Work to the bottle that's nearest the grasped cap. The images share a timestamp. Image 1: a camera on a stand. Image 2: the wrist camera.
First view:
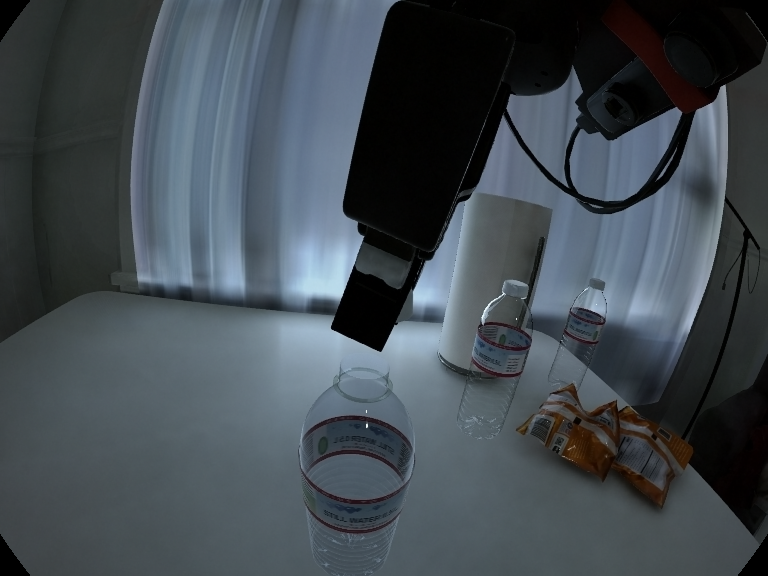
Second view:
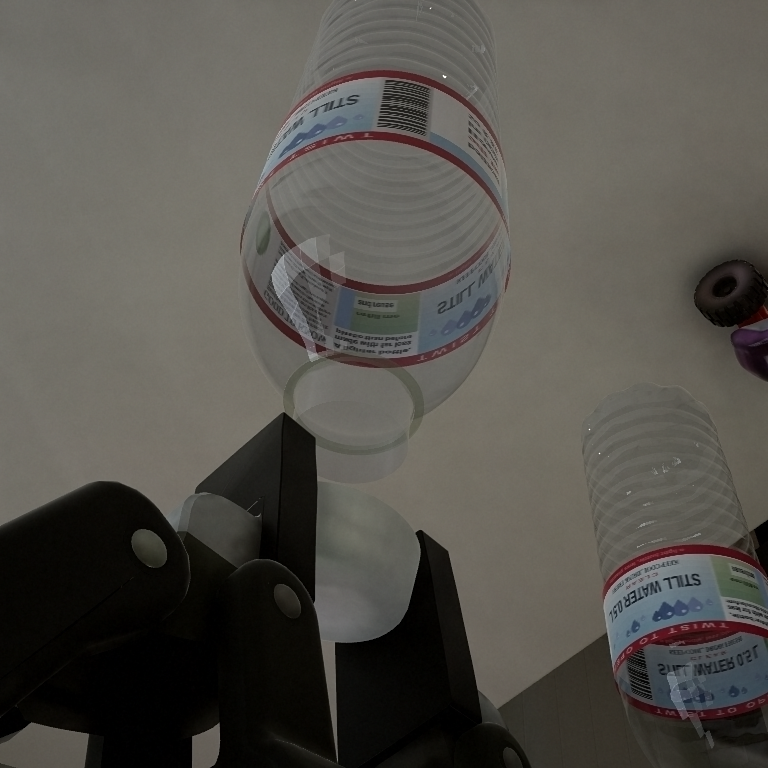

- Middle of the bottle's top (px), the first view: [365, 365]
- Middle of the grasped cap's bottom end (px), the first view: [379, 313]
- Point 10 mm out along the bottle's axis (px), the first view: [367, 345]
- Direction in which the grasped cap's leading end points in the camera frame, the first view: [-0.02, 0.98, 0.22]
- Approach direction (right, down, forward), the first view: [-0.12, 0.95, 0.30]
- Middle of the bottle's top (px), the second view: [348, 444]
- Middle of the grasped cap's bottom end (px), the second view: [334, 536]
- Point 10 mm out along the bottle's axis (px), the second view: [343, 484]
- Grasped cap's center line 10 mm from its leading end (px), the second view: [319, 589]
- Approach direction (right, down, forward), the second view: [0.06, -0.67, 0.74]
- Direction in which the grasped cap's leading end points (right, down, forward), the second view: [0.19, -0.68, 0.71]
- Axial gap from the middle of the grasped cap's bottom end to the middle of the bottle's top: 24.9 mm
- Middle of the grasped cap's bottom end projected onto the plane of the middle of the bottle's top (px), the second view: [349, 428]
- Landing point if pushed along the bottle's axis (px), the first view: [373, 363]
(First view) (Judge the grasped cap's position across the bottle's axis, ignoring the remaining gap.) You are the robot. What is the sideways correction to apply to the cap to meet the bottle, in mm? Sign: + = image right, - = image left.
-3.5 mm
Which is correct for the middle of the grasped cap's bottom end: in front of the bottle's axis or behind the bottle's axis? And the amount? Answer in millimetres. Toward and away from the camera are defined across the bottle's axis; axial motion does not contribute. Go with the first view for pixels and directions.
Behind, 2.3 mm
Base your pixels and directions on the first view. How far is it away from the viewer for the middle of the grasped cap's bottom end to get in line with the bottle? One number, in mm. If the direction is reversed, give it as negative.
-2.3
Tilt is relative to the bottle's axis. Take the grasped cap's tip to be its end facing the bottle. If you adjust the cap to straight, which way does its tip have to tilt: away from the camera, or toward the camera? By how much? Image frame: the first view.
Away from the camera, 5 degrees
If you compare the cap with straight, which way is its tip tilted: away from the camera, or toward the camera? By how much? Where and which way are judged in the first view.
Toward the camera, 5 degrees
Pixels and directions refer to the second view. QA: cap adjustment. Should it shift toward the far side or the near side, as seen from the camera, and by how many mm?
Far side, 4.2 mm
